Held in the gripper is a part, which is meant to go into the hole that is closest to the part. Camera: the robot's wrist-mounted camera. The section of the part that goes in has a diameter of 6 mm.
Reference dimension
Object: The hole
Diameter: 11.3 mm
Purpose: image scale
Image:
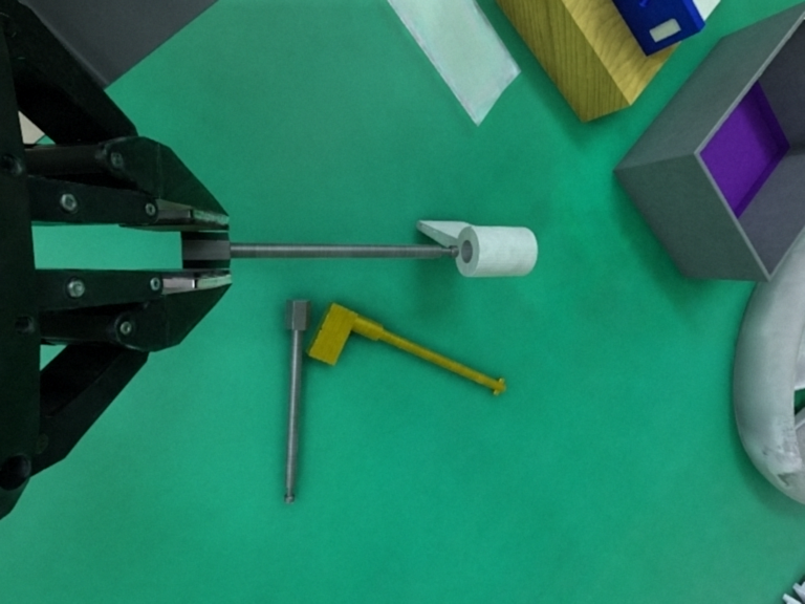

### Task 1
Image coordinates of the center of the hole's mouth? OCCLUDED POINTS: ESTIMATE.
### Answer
[466, 251]

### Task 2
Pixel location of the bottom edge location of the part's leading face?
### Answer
[456, 258]

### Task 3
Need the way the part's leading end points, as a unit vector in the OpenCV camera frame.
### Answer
[0.89, -0.05, 0.45]

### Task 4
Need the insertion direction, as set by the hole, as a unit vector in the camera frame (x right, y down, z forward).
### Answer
[0.93, -0.04, 0.36]

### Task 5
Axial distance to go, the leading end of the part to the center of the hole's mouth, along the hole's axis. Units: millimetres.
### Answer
6.3 mm

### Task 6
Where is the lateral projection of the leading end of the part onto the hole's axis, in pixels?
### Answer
[455, 251]

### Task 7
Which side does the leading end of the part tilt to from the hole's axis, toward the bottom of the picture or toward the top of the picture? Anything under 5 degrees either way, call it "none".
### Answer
none

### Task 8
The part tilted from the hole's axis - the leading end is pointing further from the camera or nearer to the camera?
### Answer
further

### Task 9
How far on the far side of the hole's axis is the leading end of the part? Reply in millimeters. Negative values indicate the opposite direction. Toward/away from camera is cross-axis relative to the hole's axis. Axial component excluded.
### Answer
-1.7
